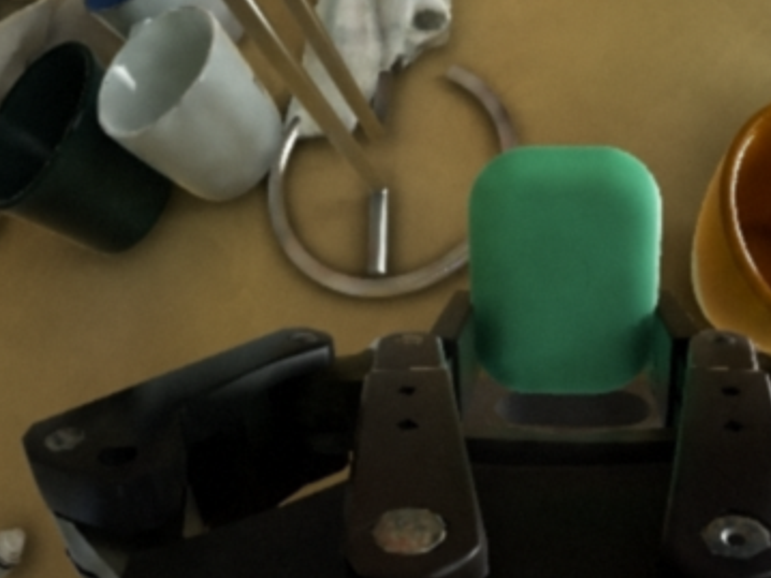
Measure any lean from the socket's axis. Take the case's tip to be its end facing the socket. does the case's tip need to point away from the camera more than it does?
no
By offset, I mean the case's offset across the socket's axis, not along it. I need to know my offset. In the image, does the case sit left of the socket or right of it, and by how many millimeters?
Left of it, 3.2 mm
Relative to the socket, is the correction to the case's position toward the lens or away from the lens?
Away from the lens
